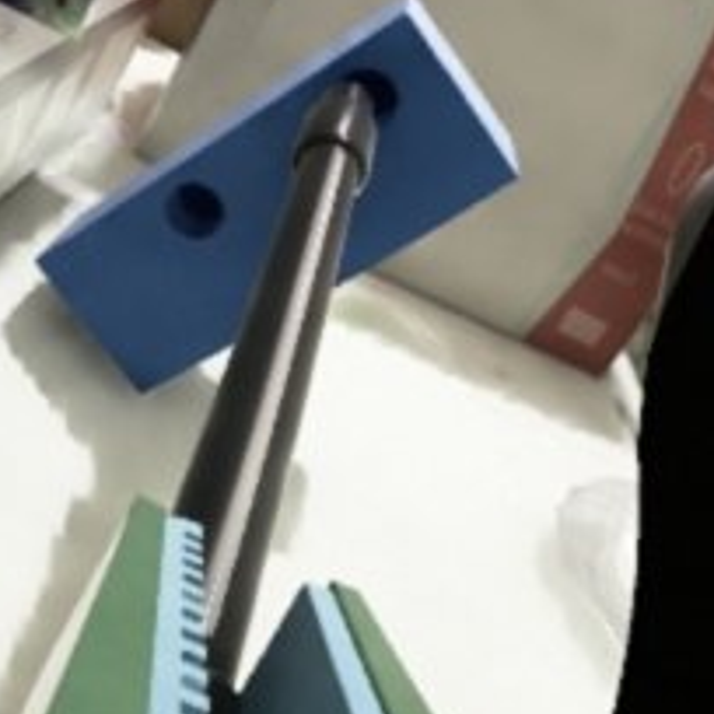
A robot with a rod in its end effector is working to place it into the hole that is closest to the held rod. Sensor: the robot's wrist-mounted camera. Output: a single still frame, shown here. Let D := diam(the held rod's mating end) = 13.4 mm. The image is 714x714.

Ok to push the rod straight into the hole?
No. Tilt the rod's back end 7° towards the camera, pivoting on its leading end. Shift the rod 4 mm right and 2 mm towards the camera. Then push it straight in.
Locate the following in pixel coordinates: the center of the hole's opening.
(365, 100)
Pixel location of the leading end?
(347, 103)
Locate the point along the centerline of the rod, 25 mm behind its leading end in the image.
(336, 143)
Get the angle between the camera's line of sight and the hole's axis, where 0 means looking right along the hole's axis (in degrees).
15
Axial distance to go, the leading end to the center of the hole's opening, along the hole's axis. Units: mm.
Hard to tell at this size: about 0 to 23 mm. A closer look would help.
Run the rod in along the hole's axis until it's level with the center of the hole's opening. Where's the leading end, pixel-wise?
(347, 102)
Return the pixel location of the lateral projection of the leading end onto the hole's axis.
(365, 101)
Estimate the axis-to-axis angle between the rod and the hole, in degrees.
7
